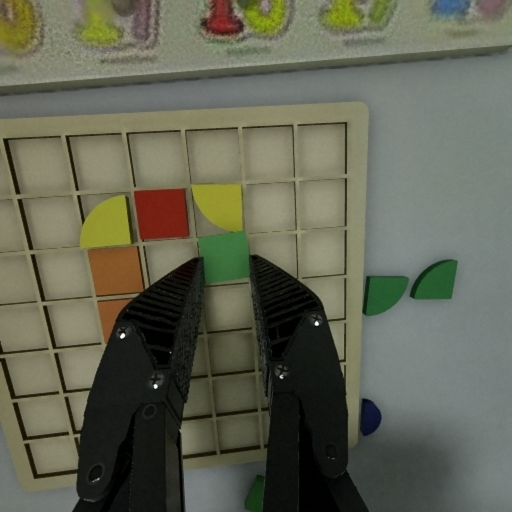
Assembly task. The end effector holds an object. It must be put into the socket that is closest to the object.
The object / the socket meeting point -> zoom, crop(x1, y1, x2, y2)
crop(160, 170, 290, 300)
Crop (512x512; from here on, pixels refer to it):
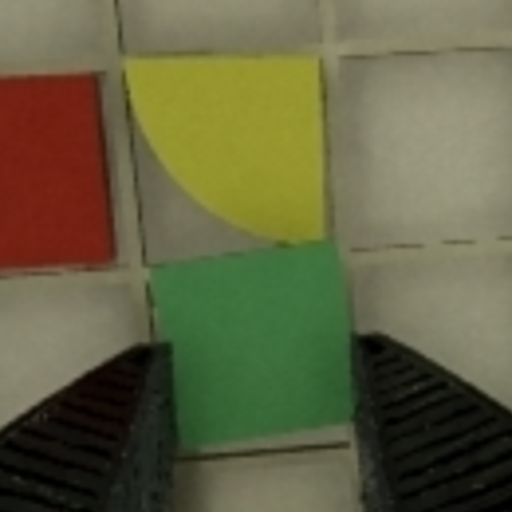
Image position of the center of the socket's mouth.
(250, 366)
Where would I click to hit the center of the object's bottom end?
(260, 340)
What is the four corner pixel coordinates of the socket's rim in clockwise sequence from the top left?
(144, 280), (338, 266), (351, 448), (164, 464)
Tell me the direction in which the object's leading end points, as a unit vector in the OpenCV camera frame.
[-0.06, -0.16, 0.99]
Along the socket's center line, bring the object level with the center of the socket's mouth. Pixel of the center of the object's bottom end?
(260, 337)
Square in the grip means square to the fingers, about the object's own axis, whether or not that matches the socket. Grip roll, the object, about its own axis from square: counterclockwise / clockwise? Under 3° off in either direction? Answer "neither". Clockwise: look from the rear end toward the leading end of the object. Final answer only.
Counterclockwise
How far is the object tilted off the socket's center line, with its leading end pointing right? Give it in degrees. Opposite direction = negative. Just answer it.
1.1
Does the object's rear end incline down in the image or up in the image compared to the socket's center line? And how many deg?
Up, 1.4°
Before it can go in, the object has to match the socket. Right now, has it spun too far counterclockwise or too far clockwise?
counterclockwise
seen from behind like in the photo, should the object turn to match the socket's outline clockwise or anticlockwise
clockwise
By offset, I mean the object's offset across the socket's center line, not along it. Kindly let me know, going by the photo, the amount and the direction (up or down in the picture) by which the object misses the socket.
Up, 4.3 mm
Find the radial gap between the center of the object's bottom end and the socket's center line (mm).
4.6 mm
